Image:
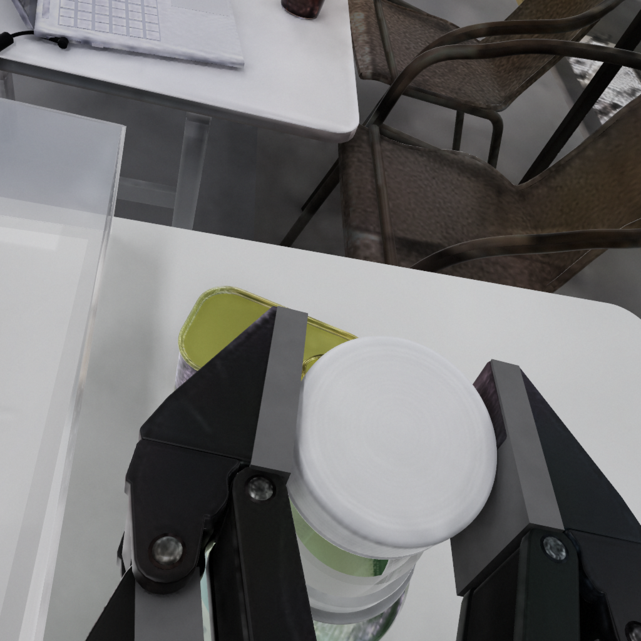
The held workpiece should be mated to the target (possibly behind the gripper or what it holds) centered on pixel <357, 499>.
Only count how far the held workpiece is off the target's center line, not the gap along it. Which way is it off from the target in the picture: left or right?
Left

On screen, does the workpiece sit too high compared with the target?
Yes

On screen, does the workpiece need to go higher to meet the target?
No

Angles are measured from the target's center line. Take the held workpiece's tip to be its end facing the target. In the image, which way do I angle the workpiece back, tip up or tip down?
Tip down

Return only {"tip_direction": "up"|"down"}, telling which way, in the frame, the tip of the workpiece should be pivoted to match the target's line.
{"tip_direction": "down"}

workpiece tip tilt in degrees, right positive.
2
